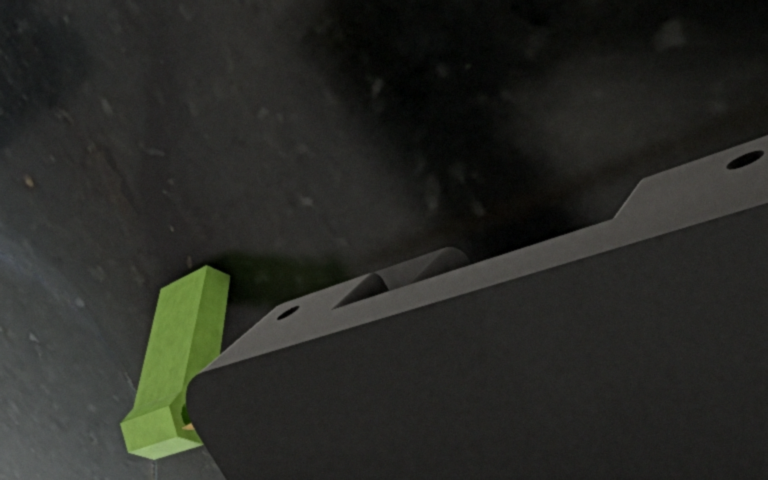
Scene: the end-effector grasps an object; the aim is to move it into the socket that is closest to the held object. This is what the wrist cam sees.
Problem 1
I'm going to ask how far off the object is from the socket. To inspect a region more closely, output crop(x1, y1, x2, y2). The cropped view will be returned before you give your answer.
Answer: crop(110, 360, 230, 480)
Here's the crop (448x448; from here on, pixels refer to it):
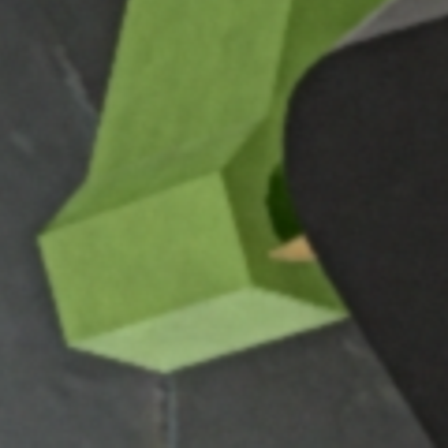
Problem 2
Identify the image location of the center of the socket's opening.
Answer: (316, 203)
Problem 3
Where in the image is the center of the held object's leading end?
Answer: (271, 255)
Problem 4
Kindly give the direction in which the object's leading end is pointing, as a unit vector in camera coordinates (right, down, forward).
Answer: [-0.71, 0.27, 0.65]
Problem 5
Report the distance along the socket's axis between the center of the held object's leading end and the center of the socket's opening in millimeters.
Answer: 1 mm
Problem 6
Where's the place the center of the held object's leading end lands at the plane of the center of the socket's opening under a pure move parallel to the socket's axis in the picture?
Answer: (264, 257)
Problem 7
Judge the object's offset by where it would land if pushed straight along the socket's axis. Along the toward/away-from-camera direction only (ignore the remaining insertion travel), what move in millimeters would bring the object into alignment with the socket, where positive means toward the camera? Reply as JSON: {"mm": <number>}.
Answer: {"mm": -6}
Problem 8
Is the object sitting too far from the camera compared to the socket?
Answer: No
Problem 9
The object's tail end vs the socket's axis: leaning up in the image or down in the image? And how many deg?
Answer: Can't tell exactly from this view: somewhere between 9 deg up and 20 deg down. A closer look or another angle would help.
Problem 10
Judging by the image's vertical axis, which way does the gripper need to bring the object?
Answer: Up
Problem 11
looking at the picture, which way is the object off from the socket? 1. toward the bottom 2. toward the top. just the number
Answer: 1
